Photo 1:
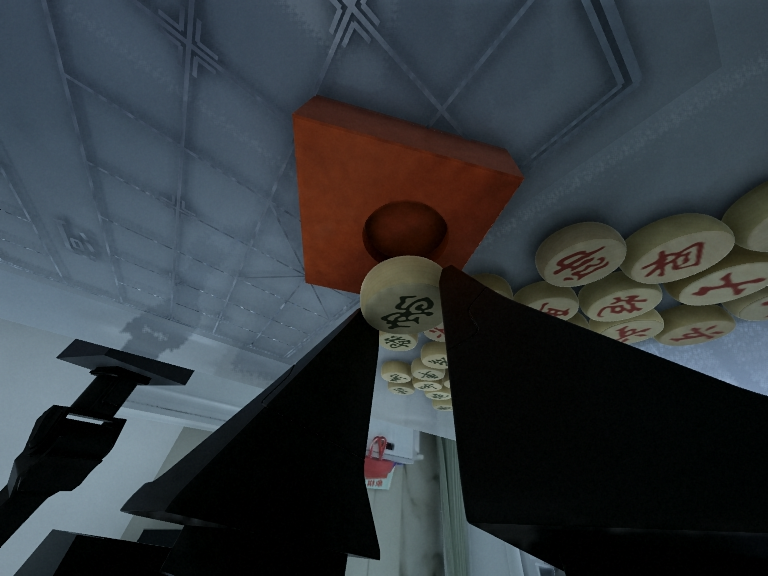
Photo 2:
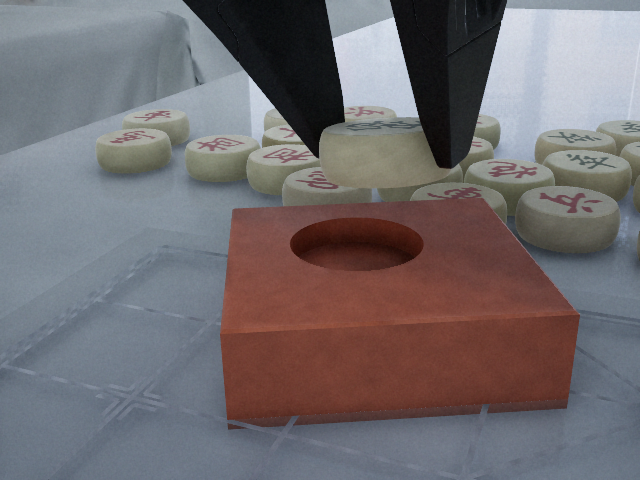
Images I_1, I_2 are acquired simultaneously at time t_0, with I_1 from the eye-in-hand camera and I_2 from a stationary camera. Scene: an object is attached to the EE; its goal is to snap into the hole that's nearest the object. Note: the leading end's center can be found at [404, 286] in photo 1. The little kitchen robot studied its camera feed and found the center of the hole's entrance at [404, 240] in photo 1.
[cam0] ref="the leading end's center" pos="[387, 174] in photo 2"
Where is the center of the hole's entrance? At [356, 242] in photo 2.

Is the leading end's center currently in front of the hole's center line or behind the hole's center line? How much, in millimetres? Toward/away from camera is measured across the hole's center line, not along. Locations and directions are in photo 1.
behind, 9.5 mm
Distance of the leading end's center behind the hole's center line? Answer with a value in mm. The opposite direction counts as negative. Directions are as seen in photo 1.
9.5
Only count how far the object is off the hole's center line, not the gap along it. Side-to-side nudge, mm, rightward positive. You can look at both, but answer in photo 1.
-1.2 mm
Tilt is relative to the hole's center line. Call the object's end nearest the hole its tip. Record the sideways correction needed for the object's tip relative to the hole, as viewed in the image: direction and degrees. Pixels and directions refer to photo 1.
Right, 7°
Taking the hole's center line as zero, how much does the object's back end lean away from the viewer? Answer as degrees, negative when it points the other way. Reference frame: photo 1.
-1
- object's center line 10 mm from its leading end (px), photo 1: [406, 305]
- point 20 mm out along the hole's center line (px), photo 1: [402, 273]
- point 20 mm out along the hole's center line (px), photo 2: [356, 173]
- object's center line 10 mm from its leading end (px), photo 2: [385, 138]
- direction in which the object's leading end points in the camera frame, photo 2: [0.07, 0.96, 0.28]
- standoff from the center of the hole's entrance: 18.3 mm
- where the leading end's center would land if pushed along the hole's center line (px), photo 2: [386, 235]
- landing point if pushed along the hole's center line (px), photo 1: [406, 256]
